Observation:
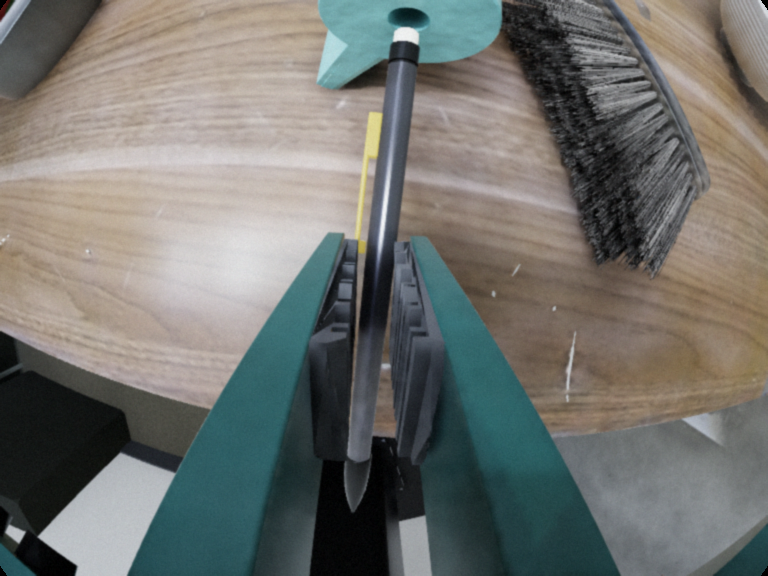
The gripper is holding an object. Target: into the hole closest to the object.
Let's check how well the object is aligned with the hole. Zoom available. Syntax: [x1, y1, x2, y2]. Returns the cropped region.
[350, 0, 480, 130]
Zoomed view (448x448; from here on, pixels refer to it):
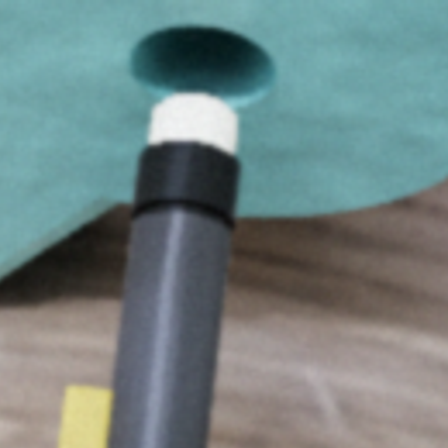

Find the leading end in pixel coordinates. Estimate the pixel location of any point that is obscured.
(196, 109)

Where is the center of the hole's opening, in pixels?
(202, 69)

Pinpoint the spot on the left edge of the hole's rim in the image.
(128, 61)

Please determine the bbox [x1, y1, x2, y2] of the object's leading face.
[154, 88, 238, 128]

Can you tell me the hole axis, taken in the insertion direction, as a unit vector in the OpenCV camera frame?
[0.12, -0.98, -0.15]

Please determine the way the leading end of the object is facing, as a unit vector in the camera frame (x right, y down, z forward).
[0.11, -0.96, -0.25]

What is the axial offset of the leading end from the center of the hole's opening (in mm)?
3.0 mm

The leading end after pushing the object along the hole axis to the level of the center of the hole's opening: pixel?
(200, 79)

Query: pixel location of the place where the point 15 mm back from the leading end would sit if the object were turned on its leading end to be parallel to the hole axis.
(175, 272)

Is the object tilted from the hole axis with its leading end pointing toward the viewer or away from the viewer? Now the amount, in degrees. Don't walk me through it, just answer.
Toward, 5.7 degrees

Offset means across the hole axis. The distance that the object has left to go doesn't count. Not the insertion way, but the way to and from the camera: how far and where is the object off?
1.4 mm too far from the camera
